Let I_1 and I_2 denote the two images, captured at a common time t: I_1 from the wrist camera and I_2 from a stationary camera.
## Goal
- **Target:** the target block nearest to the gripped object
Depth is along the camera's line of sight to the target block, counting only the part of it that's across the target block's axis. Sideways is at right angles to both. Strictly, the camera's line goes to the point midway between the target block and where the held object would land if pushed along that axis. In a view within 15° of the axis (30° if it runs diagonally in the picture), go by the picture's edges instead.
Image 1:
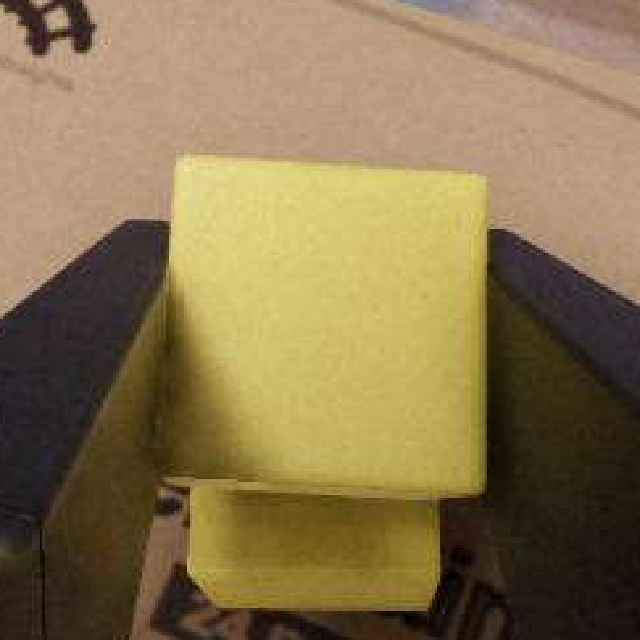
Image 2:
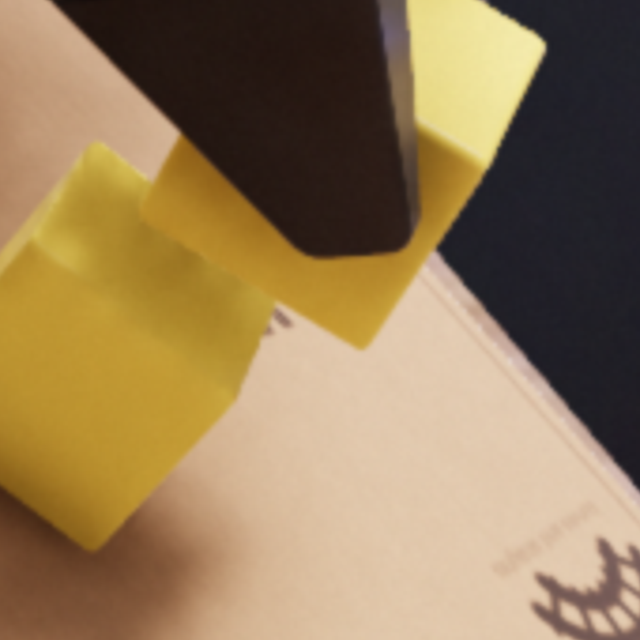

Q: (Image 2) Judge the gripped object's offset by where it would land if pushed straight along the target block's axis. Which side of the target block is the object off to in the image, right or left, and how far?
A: Right, 6.3 mm
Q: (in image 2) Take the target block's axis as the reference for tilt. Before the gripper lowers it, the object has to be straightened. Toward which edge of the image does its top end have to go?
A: Right
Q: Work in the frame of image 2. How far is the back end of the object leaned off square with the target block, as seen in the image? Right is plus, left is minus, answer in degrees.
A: -9.1°
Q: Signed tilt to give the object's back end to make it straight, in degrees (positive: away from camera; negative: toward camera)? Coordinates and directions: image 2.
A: +9.3°
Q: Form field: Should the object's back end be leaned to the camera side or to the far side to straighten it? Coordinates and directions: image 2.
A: The back end should be leaned 9.3° to the far side.
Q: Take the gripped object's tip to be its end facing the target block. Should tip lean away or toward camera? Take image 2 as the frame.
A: toward
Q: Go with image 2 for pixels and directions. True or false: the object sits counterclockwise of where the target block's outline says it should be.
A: False.
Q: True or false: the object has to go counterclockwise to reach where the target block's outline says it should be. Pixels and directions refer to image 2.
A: True.
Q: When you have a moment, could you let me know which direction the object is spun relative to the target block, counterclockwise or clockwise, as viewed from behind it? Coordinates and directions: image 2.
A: Clockwise
